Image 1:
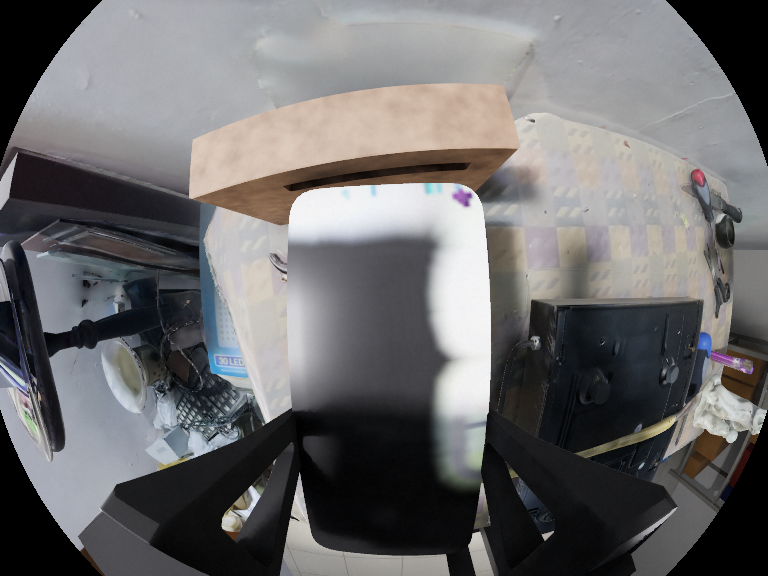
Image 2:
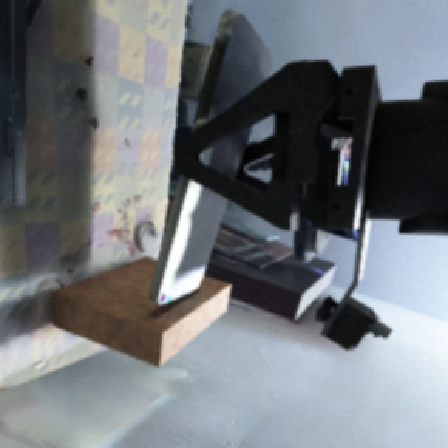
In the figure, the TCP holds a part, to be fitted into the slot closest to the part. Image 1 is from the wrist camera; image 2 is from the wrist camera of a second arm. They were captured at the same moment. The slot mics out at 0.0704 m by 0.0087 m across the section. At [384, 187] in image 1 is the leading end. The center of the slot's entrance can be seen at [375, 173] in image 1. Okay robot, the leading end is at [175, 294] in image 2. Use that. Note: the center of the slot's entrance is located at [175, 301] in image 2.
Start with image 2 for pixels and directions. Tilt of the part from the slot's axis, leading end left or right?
Left
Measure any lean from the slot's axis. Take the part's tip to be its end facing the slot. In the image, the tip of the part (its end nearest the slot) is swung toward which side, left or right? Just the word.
left
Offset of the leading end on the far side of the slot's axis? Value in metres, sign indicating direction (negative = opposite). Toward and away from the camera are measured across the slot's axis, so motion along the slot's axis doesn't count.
-0.003
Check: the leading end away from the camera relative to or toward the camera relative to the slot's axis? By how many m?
0.003 m toward
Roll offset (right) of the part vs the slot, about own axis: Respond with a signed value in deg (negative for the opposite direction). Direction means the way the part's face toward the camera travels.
0
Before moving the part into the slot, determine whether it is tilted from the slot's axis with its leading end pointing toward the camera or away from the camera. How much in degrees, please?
1° toward
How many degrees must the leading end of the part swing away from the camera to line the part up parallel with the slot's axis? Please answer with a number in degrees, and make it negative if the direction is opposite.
1
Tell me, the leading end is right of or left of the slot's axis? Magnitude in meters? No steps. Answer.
0.001 m left
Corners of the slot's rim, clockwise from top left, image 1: [282, 186], [471, 162], [466, 169], [290, 191]
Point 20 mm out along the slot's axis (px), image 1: [381, 225]
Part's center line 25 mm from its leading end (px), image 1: [386, 254]
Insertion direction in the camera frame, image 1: [-0.11, -0.99, -0.07]
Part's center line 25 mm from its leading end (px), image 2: [184, 263]
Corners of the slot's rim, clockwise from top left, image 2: [144, 314], [191, 286], [200, 290], [156, 318]
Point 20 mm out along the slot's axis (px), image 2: [178, 275]
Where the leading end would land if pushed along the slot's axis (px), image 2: [174, 302]
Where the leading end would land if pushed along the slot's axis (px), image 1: [382, 172]
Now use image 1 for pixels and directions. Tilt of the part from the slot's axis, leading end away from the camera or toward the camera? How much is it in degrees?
8° away
